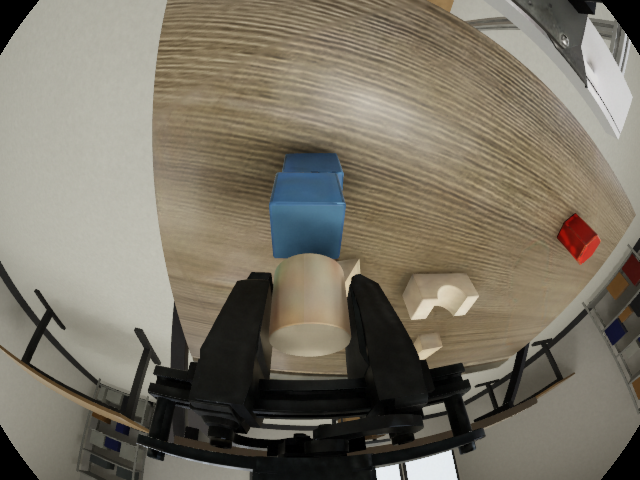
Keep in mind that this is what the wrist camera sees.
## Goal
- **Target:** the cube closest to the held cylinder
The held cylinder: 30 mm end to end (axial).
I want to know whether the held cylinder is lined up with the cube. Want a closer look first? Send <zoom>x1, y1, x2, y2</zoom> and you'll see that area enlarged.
<zoom>200, 140, 410, 350</zoom>
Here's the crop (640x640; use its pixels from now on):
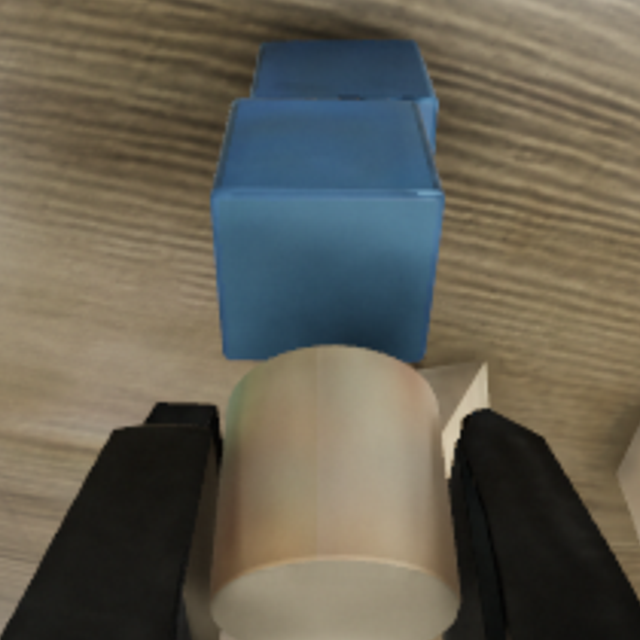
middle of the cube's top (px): (325,285)
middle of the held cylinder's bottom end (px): (332,416)
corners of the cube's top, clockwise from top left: (207,190), (448,193), (425,365), (221,364)
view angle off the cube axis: 37°
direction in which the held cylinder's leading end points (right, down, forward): [-0.04, -0.69, 0.73]
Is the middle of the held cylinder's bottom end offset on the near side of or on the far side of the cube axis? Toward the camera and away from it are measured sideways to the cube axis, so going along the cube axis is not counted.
far side
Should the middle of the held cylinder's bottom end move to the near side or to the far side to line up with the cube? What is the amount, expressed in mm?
15.5 mm to the near side
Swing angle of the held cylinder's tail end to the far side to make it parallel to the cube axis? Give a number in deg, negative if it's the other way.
-5
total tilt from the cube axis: 5°
